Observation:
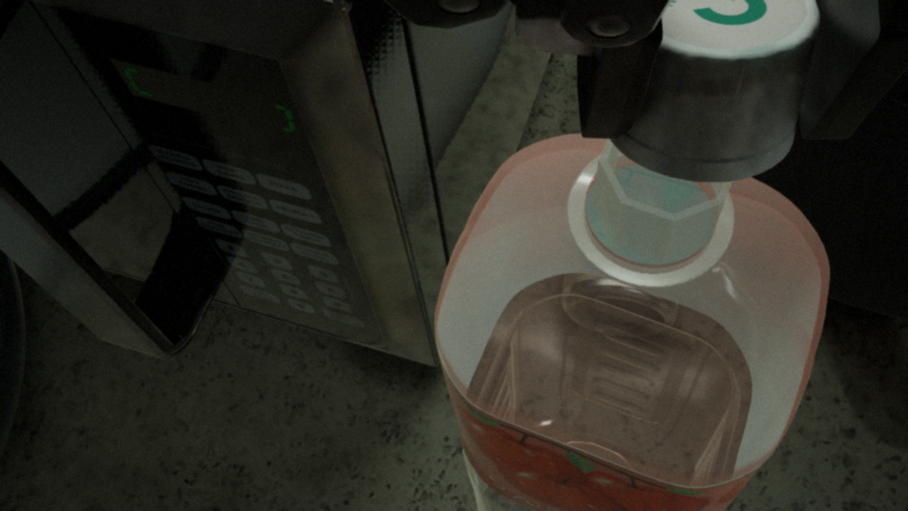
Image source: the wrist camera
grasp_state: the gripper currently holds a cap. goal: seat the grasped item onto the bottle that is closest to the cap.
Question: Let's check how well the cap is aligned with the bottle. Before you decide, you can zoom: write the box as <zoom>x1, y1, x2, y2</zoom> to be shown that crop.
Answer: <zoom>500, 0, 820, 320</zoom>
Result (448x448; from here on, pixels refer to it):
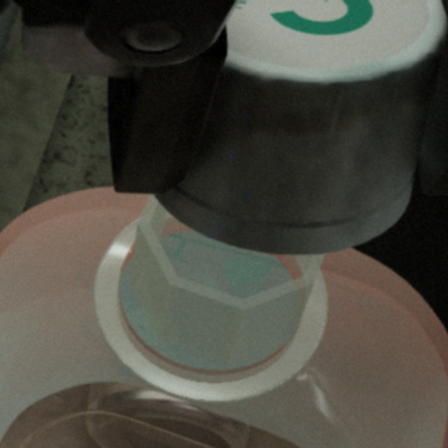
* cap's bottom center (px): [276, 175]
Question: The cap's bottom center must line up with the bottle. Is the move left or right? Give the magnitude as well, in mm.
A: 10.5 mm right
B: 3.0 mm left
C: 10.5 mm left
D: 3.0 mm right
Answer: B
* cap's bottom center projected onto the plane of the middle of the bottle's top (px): [260, 229]
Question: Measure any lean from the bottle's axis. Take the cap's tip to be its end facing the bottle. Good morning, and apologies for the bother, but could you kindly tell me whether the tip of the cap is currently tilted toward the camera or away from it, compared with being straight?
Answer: Toward
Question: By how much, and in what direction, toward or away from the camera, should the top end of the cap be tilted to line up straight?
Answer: 20° toward the camera
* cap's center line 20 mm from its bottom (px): [301, 28]
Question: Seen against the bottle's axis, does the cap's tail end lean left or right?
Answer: left
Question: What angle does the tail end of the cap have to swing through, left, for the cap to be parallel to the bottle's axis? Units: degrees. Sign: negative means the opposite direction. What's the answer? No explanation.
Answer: -5
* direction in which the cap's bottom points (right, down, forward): [0.03, 0.72, 0.70]
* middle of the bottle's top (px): [238, 222]
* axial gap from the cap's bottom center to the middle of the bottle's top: 12.7 mm
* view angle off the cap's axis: 54°
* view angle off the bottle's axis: 31°
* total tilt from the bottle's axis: 21°
